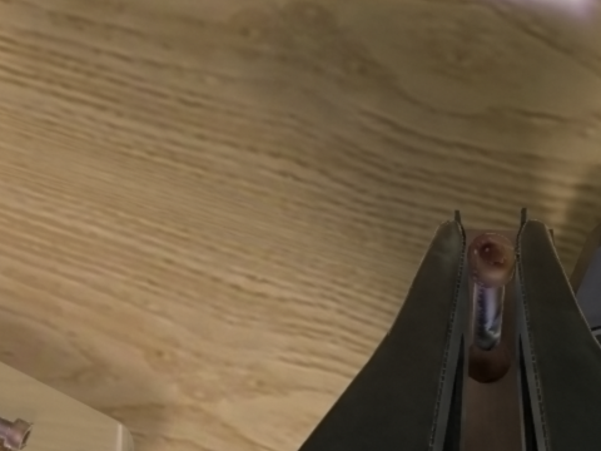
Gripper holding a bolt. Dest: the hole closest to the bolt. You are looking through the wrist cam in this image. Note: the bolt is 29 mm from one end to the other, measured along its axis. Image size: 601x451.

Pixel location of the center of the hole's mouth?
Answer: (486, 360)

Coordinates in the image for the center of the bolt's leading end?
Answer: (486, 339)

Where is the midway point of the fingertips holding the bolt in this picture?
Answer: (491, 243)

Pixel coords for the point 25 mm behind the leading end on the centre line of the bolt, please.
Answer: (489, 263)

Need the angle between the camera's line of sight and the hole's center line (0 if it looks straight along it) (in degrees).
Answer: 31 deg

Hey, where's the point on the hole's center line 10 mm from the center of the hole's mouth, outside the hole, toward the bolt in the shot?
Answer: (479, 332)

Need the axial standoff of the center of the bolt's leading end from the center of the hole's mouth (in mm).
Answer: 2.3 mm

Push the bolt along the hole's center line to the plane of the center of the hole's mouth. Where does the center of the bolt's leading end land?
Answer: (487, 345)

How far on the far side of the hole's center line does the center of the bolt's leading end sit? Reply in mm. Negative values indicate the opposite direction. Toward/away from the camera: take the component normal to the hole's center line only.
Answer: 3.0

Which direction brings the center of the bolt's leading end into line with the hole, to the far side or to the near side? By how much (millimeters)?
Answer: Near side, 3.0 mm

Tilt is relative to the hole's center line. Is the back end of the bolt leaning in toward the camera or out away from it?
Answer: toward

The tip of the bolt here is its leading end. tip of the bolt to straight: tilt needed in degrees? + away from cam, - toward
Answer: -2°

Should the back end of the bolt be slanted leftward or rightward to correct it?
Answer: It should be slanted leftward.
